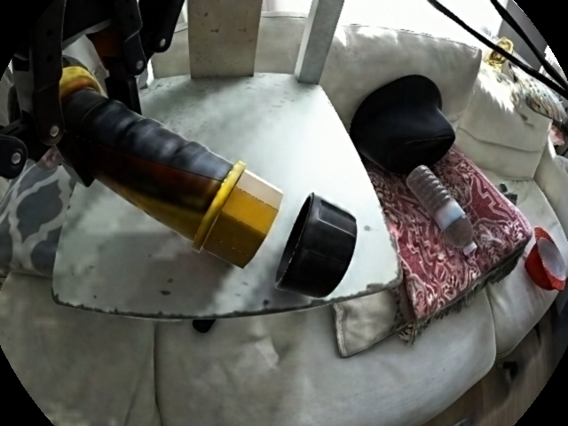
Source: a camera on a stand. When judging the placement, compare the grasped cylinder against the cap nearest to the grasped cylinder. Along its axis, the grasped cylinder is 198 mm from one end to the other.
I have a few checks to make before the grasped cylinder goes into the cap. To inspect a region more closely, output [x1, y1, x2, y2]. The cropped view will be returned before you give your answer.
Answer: [0, 0, 350, 350]
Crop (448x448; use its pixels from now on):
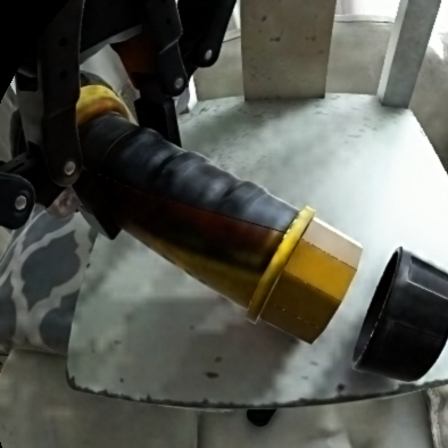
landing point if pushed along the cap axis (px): (373, 309)

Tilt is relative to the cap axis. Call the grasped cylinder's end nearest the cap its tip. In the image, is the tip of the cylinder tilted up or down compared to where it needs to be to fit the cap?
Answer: down

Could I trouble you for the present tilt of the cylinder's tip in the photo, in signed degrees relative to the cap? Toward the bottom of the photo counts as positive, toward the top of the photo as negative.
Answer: +6°
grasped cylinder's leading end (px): (332, 293)

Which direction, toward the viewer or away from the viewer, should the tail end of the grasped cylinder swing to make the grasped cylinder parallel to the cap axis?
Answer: away

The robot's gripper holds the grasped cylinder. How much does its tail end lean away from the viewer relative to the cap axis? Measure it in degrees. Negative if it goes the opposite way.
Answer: -13

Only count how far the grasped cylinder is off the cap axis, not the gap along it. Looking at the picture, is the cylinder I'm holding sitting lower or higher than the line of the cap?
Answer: lower

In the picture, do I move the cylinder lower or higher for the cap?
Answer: Move it higher in the picture.
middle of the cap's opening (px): (374, 306)

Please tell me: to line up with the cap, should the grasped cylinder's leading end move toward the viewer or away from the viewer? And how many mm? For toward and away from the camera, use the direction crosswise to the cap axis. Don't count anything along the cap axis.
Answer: Can't tell exactly from this view: somewhere between 13 mm toward and 6 mm away. I'd look again from closer, or from another side.
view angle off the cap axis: 84°
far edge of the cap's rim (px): (370, 305)
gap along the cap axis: 18 mm
